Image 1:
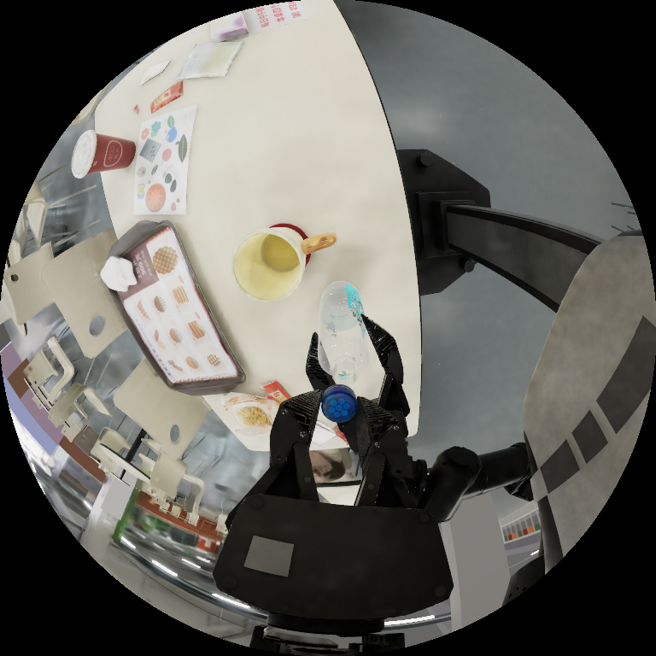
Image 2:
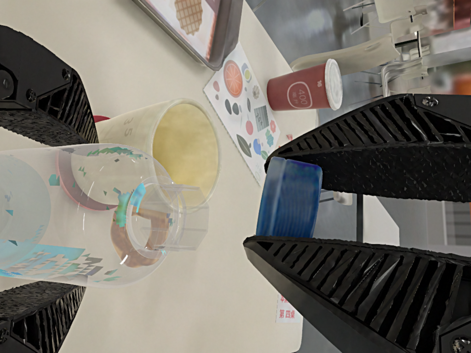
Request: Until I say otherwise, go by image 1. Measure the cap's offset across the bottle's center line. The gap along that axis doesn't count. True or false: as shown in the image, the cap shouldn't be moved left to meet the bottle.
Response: True

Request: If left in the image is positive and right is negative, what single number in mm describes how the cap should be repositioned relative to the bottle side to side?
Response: -6.7 mm

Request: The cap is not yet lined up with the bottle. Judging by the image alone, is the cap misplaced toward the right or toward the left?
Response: Toward the left

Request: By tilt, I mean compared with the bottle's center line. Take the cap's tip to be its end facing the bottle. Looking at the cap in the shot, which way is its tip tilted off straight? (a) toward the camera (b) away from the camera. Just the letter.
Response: b

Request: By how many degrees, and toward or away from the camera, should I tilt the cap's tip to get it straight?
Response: 25 degrees, toward the camera.
